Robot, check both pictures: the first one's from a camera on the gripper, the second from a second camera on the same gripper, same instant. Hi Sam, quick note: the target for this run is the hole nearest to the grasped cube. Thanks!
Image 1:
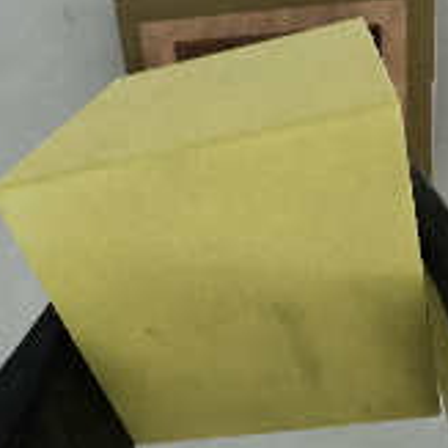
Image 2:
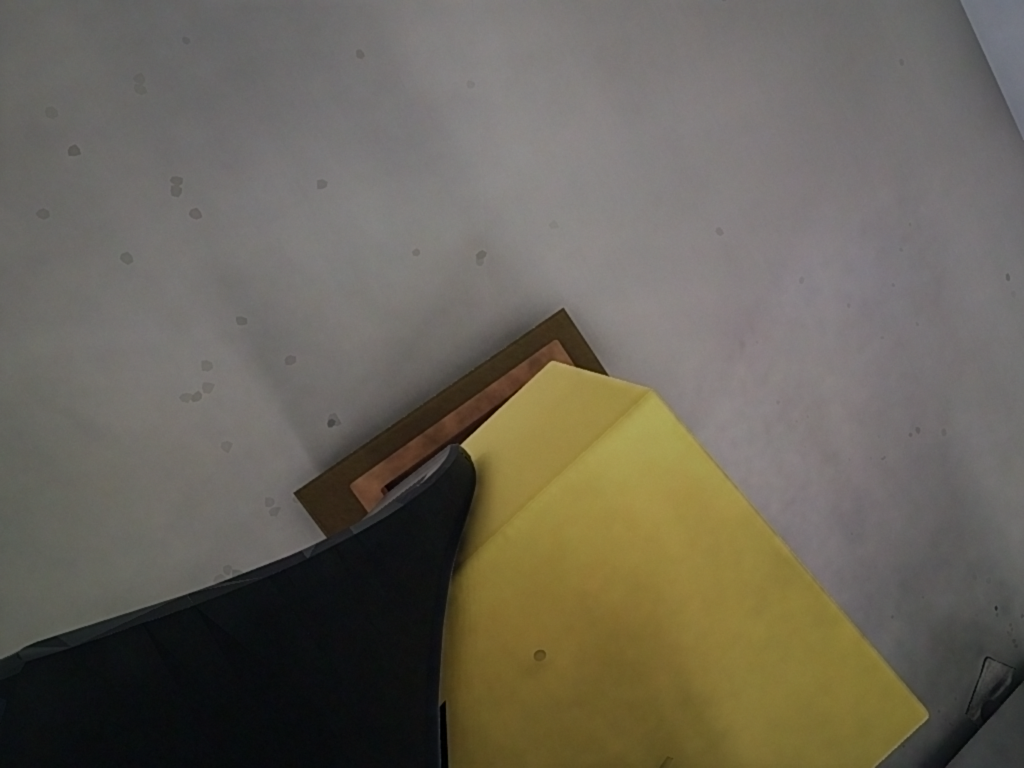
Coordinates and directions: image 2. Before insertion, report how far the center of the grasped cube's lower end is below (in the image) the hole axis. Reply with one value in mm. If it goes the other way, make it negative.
+1
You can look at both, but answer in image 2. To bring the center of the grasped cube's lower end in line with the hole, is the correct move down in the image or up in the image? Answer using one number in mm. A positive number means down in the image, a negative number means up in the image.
-1
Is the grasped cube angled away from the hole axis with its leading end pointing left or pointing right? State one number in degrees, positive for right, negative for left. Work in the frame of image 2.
+6
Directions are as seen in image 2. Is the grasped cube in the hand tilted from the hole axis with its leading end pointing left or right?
right
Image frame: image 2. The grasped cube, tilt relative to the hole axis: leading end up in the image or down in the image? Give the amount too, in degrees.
9 deg up
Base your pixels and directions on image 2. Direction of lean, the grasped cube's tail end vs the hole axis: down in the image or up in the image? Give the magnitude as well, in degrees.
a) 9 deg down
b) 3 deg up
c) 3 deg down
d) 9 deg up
a
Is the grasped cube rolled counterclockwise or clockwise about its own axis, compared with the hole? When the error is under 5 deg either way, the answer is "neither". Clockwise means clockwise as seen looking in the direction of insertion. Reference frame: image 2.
counterclockwise
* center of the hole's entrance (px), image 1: (275, 143)
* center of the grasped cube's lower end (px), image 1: (265, 163)
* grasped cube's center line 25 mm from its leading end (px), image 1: (256, 211)
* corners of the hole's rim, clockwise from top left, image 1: (161, 42), (383, 23), (384, 238), (189, 241)
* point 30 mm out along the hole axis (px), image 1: (257, 171)
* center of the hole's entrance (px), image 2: (529, 509)
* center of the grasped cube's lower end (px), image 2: (543, 527)
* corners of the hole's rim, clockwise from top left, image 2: (379, 489), (552, 364), (661, 526), (505, 662)
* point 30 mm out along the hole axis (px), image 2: (563, 538)
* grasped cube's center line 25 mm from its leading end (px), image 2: (565, 582)
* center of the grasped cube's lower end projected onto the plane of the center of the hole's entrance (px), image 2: (526, 511)
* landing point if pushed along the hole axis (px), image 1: (275, 147)
